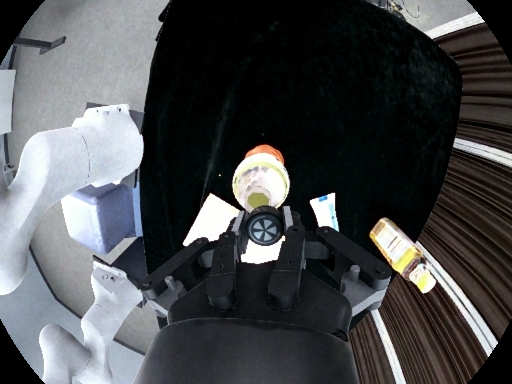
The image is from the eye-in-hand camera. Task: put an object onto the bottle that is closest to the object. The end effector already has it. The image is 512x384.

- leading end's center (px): [265, 222]
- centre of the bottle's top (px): [257, 203]
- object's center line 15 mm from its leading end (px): [264, 229]
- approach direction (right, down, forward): [0.07, -0.34, 0.94]
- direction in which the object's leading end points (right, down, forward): [0.09, -0.27, 0.96]
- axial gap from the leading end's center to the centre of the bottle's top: 11.1 mm
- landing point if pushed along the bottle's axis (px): [265, 216]
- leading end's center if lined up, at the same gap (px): [256, 209]
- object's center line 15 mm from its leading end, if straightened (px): [265, 231]
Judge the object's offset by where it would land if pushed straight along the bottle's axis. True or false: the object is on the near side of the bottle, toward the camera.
False
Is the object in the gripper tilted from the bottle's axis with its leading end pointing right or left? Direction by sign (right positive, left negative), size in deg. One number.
1
